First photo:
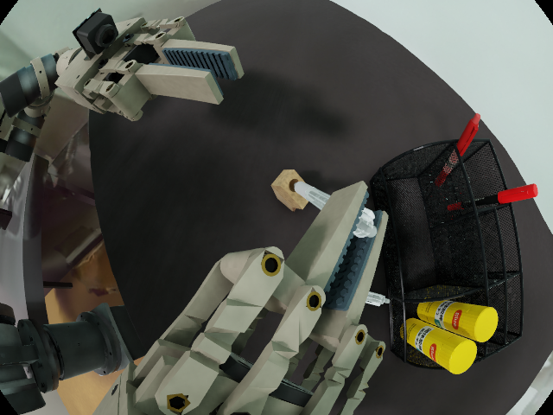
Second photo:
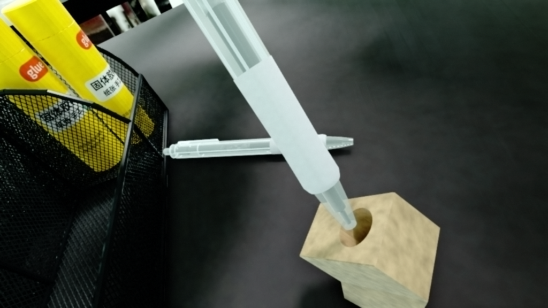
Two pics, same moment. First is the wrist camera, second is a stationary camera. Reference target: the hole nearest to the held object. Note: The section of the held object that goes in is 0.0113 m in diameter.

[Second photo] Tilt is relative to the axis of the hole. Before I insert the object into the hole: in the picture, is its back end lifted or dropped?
Lifted

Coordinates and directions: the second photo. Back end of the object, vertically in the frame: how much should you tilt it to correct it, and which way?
20°, down

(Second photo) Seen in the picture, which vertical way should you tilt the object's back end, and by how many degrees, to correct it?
Down, 20°

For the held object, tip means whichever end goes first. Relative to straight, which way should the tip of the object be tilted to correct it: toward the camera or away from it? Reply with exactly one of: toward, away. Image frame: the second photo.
toward
